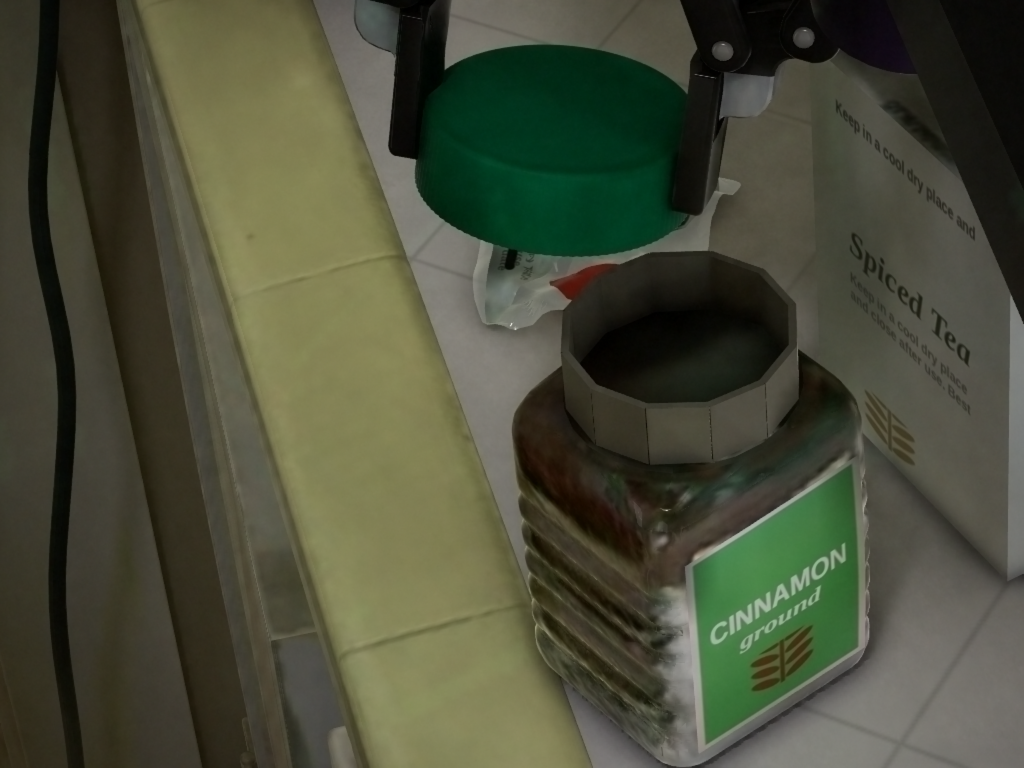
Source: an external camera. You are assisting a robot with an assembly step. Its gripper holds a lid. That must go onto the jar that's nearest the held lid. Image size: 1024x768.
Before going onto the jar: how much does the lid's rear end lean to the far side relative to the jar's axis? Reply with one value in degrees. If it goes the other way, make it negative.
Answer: 10
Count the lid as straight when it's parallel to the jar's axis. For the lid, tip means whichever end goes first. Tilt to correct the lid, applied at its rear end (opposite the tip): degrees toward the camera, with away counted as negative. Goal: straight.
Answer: 10°
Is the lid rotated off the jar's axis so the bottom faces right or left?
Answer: Left
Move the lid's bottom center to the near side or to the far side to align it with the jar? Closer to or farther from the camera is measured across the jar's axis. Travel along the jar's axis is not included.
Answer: Far side
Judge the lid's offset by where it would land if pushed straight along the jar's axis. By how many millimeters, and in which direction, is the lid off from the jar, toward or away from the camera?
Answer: 1 mm toward the camera
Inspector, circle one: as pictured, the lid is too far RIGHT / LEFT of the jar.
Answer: Left
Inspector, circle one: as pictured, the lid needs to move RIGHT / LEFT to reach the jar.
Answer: Right
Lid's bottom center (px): (553, 185)
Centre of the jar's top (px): (678, 328)
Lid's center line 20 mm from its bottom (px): (561, 112)
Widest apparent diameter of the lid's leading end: 279 px
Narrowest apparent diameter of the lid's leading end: 137 px
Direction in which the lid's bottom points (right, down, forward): [-0.08, 0.84, 0.54]
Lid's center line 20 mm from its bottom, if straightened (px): (547, 120)
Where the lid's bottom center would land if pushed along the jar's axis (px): (567, 339)
